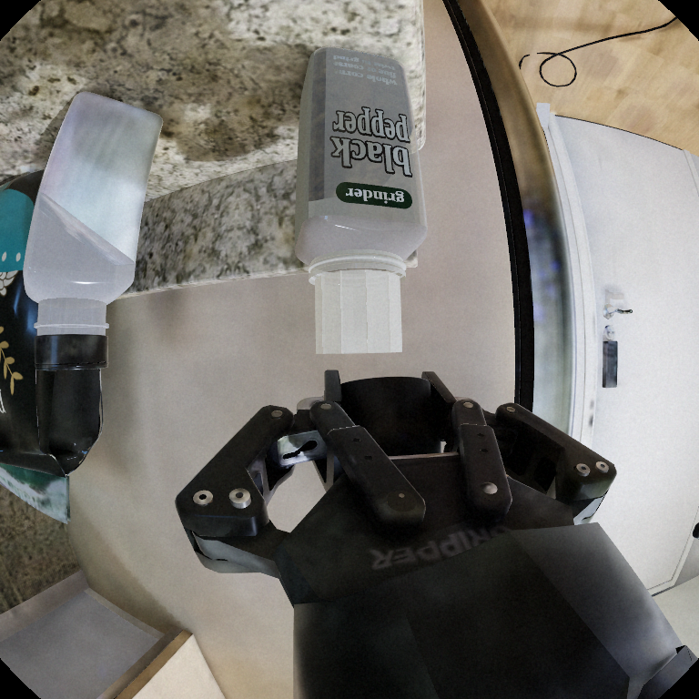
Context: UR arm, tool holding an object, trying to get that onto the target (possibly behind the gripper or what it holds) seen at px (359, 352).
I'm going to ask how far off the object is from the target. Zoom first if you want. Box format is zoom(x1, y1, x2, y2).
zoom(250, 270, 490, 510)
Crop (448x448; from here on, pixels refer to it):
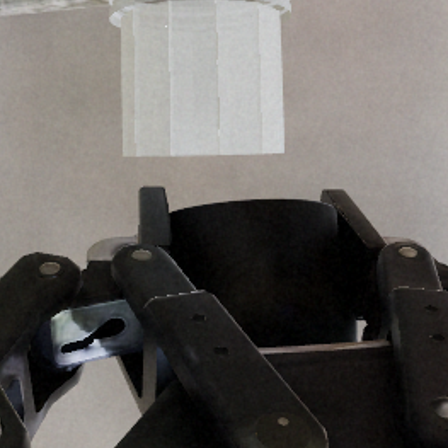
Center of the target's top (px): [204, 154]
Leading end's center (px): [247, 215]
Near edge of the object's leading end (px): [249, 198]
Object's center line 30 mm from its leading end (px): [253, 328]
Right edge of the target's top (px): [285, 153]
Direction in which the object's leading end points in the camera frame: [-0.04, -0.96, 0.27]
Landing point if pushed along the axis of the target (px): [246, 153]
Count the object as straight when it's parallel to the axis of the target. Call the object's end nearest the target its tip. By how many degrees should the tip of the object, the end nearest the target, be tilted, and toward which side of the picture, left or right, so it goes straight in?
2° to the right
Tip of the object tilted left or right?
Left
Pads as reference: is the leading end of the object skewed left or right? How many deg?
Left, 1°
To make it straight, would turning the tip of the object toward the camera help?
Yes
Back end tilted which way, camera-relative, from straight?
Toward the camera.
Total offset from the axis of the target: 12 mm
